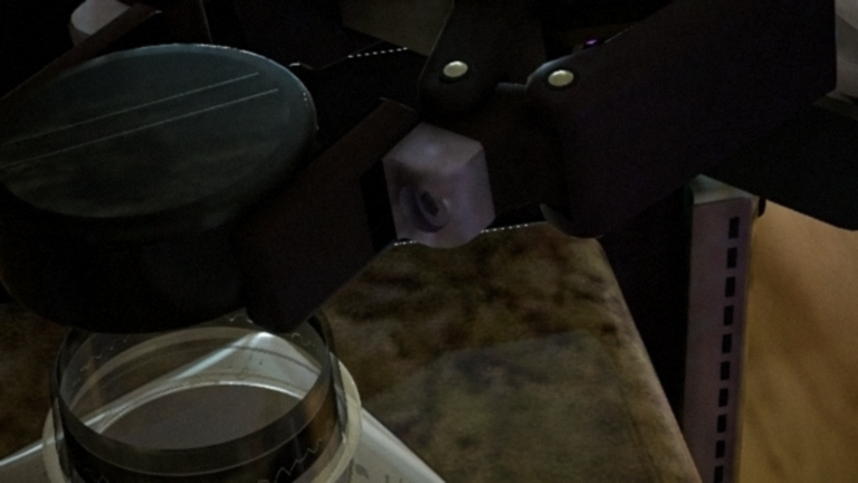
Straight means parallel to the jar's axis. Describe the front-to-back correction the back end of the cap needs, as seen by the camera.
Leaning toward the camera
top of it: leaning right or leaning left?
left
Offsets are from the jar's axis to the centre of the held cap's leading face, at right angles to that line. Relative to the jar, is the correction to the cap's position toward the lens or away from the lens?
Toward the lens
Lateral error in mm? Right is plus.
-1.2 mm
